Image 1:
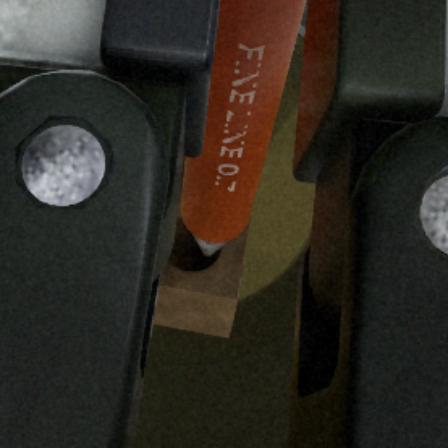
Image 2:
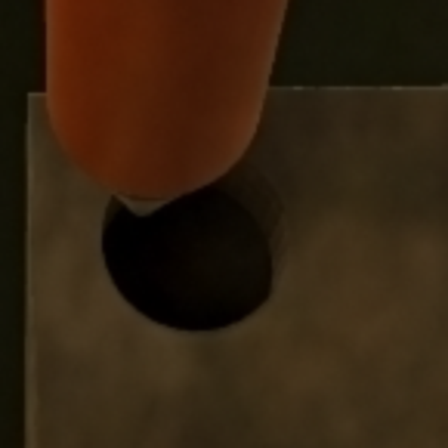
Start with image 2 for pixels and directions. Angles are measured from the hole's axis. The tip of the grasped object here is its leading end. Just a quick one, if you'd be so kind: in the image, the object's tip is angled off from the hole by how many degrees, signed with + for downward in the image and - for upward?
+5°
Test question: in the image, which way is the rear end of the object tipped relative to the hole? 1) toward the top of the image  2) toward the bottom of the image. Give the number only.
1
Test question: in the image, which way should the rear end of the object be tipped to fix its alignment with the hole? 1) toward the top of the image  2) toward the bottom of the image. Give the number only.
2
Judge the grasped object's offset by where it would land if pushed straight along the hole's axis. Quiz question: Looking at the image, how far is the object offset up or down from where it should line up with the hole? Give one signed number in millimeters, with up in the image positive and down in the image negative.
+2 mm
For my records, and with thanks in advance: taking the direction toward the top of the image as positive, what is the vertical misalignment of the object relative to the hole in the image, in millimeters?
+2 mm
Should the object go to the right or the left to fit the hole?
It should go to the right.
